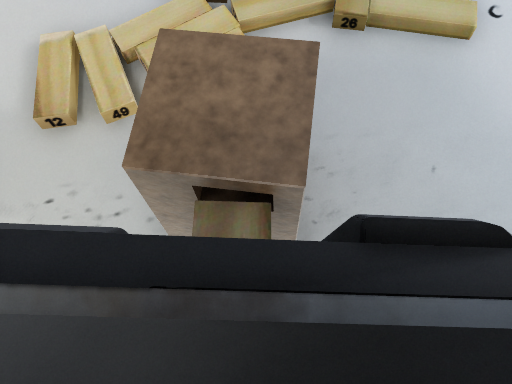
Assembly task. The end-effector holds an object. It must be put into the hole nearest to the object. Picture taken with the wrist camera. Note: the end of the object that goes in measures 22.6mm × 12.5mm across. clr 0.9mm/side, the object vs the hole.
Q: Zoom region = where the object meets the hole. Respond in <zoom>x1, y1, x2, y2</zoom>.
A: <zoom>170, 120, 340, 290</zoom>
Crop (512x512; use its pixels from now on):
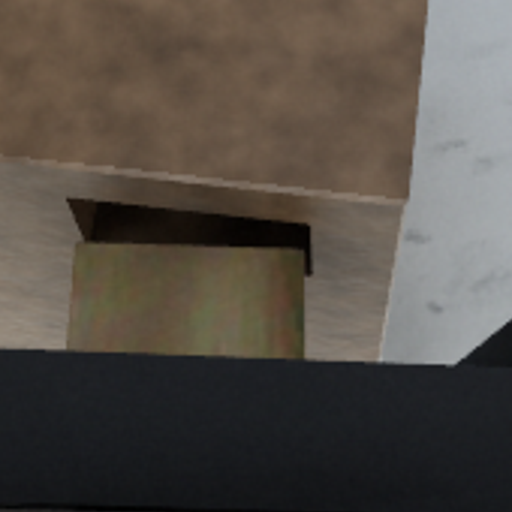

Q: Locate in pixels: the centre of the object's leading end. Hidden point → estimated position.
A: (190, 270)

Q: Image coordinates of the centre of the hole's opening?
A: (193, 238)

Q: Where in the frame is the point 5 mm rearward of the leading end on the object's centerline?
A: (189, 316)

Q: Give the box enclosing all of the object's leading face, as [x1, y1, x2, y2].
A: [74, 240, 307, 298]

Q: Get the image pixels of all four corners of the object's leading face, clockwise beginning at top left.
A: (74, 240), (307, 247), (297, 298), (82, 292)

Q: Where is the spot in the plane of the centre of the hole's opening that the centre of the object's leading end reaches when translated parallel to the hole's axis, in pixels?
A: (196, 238)

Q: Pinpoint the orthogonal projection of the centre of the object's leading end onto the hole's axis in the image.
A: (188, 270)

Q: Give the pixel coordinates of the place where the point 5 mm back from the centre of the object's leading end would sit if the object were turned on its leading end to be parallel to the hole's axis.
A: (183, 317)

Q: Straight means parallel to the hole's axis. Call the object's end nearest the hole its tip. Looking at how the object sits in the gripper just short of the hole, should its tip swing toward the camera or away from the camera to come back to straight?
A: Its tip should swing 5° toward the camera.

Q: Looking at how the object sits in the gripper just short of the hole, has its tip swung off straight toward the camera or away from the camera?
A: Its tip has swung 5° away from the camera.

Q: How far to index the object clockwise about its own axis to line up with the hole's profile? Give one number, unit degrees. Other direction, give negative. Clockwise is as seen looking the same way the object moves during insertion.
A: -4

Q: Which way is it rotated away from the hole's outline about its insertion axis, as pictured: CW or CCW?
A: CW

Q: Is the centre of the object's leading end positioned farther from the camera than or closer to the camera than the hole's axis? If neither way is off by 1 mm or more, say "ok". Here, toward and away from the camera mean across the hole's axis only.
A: ok

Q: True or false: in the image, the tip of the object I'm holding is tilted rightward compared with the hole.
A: False

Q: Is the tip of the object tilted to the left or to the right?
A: The tip is tilted to the left.
